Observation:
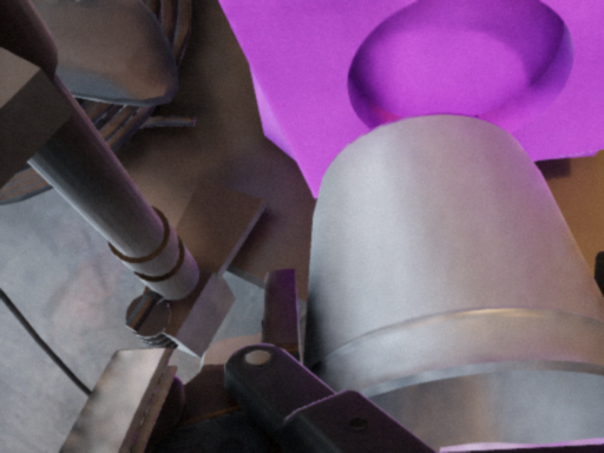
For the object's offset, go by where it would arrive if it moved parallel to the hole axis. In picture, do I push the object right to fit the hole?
Yes
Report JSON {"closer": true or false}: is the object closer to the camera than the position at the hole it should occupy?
{"closer": false}
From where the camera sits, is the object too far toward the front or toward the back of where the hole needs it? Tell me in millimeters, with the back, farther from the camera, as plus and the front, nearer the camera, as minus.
+3 mm
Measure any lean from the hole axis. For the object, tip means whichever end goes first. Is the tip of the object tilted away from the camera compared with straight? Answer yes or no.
yes
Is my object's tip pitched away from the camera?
Yes.
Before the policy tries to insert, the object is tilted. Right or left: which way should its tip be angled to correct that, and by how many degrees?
Right, 3 degrees
